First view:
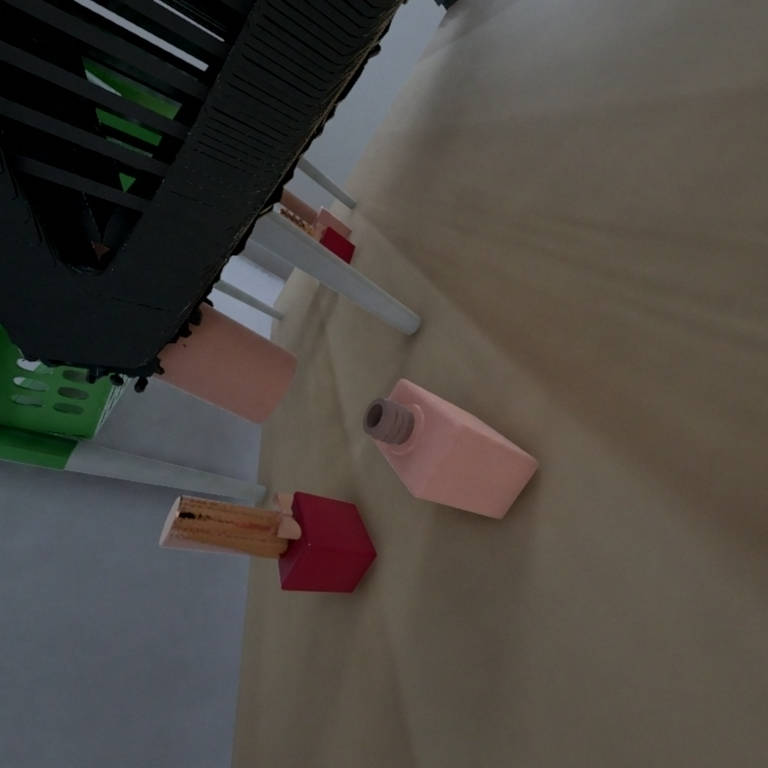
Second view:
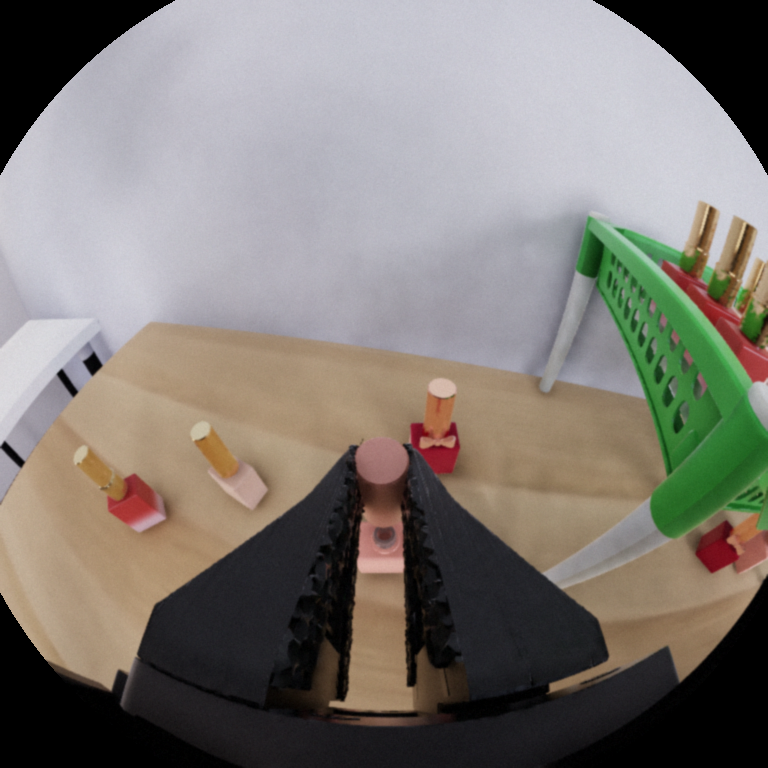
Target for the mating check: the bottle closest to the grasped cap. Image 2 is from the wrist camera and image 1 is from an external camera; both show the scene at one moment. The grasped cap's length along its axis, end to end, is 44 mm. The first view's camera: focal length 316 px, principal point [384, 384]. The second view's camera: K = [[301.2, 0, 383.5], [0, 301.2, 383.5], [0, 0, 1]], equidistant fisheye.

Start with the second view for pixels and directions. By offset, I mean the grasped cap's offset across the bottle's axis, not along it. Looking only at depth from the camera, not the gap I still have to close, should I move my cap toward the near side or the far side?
Toward the near side.
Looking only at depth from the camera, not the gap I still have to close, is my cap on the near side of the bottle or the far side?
It's on the far side.
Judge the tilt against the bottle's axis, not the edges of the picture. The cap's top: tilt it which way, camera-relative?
Away from the camera.
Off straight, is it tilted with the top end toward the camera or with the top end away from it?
Top toward
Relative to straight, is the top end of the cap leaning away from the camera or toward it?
It leans 6 degrees toward the camera.
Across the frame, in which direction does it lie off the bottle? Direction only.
right
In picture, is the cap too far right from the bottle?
Yes
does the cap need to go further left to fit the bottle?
yes
